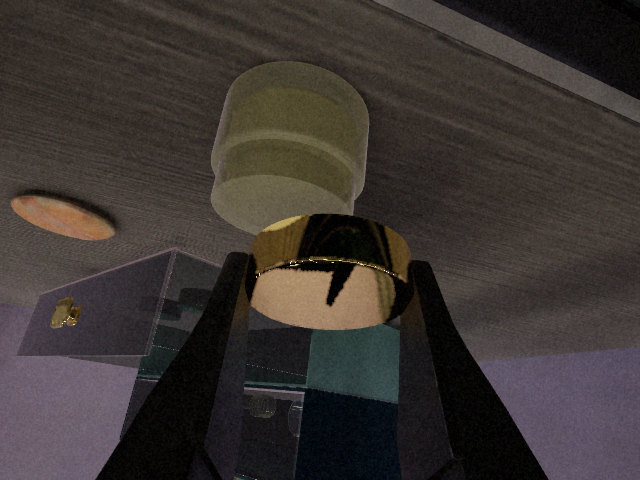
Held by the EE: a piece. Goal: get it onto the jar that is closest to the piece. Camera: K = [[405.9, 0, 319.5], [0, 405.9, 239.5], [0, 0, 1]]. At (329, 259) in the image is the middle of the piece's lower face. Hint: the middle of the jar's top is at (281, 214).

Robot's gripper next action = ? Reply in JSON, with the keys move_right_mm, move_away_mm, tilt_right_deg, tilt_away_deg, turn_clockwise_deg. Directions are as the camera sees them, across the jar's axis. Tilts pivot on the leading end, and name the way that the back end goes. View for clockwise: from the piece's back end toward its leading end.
{"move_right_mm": -18.3, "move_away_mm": -7.6, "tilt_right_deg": -3, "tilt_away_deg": 9, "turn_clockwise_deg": 0}
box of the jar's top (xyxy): [210, 176, 352, 242]
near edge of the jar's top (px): (281, 177)
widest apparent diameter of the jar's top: 144 px
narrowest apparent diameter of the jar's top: 63 px
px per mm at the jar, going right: 3.0
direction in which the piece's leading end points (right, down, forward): [0.04, -0.85, 0.53]

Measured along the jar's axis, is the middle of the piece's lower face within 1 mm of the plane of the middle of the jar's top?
no
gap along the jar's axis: 11 mm
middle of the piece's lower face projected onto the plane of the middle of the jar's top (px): (332, 230)
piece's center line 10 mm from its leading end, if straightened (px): (326, 287)
